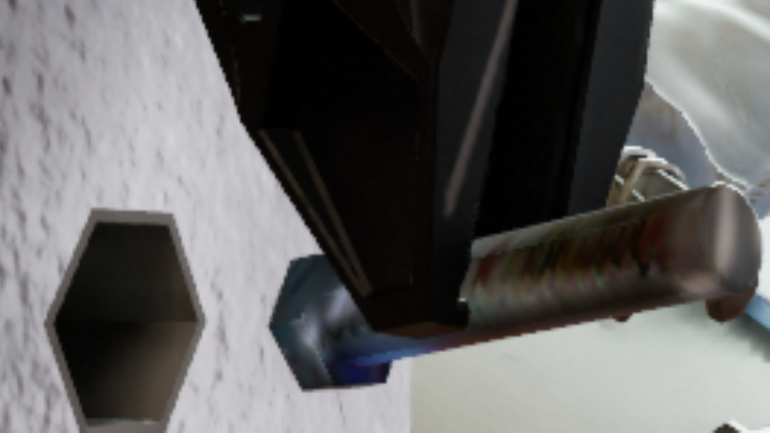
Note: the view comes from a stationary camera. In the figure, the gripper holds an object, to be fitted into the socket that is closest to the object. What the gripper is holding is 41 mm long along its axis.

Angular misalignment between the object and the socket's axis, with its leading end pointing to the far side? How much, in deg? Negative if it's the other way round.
11.2
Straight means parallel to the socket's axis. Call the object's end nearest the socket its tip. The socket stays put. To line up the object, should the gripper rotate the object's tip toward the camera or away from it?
Rotate the tip 11.2° toward the camera.
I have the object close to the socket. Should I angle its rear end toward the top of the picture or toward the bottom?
Bottom
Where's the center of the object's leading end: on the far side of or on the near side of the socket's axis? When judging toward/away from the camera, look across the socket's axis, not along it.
far side
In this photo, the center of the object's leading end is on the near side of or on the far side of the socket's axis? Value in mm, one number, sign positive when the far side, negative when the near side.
8
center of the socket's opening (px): [129, 322]
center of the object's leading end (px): [319, 325]
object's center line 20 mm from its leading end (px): [505, 284]
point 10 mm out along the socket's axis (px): [230, 323]
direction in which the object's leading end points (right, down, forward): [-0.75, 0.27, 0.61]
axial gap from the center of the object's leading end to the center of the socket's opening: 12 mm
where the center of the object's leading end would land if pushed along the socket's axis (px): [196, 323]
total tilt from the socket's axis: 14.3 degrees
